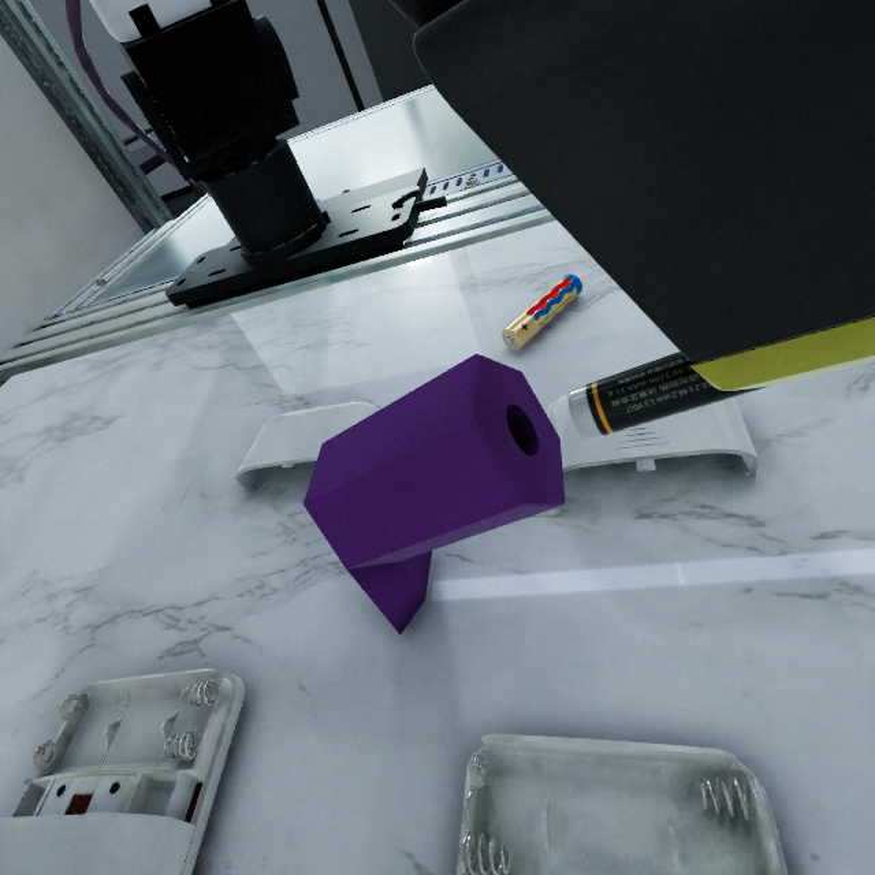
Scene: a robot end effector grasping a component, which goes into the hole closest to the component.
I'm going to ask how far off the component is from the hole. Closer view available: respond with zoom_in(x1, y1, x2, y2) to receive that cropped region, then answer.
zoom_in(450, 310, 710, 570)
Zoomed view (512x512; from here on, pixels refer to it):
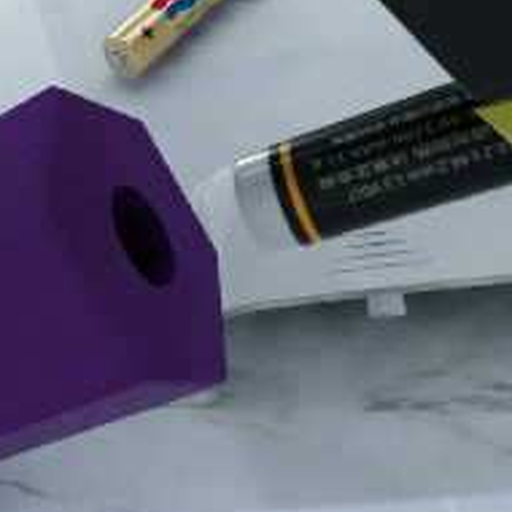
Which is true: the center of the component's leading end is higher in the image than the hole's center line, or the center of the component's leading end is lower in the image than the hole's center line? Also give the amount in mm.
lower, 1.8 mm
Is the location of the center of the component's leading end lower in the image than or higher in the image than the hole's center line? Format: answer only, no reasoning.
lower
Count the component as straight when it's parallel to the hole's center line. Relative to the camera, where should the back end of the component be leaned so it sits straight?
Toward the camera
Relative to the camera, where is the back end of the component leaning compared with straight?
Away from the camera
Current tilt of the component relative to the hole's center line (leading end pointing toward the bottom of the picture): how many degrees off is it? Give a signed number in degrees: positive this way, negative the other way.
-5.9
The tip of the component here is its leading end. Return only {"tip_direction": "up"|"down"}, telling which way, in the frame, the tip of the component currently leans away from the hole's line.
{"tip_direction": "up"}
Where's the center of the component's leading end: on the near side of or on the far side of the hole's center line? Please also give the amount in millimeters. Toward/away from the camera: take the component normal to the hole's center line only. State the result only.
far side, 0.5 mm
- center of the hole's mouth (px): (144, 236)
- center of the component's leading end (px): (248, 209)
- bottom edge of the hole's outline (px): (167, 287)
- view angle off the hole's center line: 66.1 degrees
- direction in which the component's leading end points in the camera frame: [-0.83, 0.29, 0.47]
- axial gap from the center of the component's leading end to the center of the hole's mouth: 10.8 mm
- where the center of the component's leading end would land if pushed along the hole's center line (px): (153, 251)
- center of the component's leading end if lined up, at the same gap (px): (239, 192)
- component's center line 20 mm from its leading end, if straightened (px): (458, 116)
